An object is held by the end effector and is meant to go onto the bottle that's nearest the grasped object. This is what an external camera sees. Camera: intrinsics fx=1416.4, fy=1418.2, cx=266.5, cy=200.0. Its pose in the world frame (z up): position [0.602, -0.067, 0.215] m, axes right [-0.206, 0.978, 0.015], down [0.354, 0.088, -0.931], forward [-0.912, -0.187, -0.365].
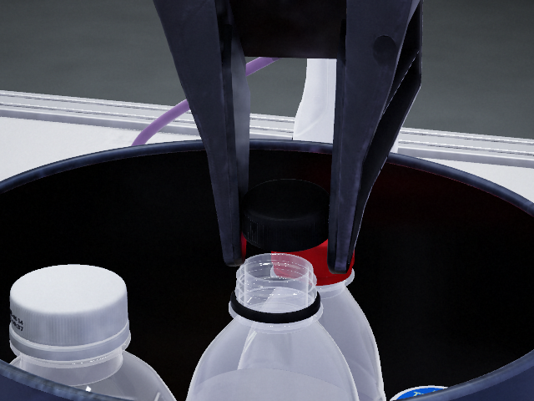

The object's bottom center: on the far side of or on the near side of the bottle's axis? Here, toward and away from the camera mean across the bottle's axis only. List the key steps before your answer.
Bottom at (287, 229), bottle at (276, 266)
Gap along the axis ≈ 15.2 mm
Pushed straight on, it lands at (286, 270)
Its miss has a component of 3.8 px to the near side
Scale that way ≈ 1.22 px/mm
Offset = 3.8 / 1.22 = 3.1 mm
Answer: Near side
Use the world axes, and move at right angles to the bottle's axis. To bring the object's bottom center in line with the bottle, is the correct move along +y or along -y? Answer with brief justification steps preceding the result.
Move right ≈ -3.3 mm, along [-0.19, 0.98, 0.00]
Move to the far side ≈ 3.1 mm, along [-0.98, -0.19, 0.00]
y: -3.3 × 0.98 + 3.1 × -0.19 = -3.8 mm
Answer: -y
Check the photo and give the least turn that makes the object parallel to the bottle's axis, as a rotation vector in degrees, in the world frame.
[-1, -8, 0]
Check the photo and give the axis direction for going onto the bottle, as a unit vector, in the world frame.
[0.00, 0.00, -1.00]
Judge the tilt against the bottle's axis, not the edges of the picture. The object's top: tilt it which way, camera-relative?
Away from the camera.
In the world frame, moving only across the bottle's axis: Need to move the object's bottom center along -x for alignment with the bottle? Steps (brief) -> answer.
Move right ≈ -3.3 mm, along [-0.19, 0.98, 0.00]
Move to the far side ≈ 3.1 mm, along [-0.98, -0.19, 0.00]
x: -3.3 × -0.19 + 3.1 × -0.98 = -2.4 mm
Answer: Yes
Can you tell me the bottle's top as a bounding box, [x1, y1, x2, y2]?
[239, 252, 313, 282]
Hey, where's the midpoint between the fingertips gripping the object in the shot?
(283, 258)
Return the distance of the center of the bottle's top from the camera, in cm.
47.9 cm
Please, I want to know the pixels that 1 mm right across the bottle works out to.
3.0
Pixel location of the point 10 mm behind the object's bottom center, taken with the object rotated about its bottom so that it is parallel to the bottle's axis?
(287, 201)
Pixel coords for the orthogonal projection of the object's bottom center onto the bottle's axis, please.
(277, 225)
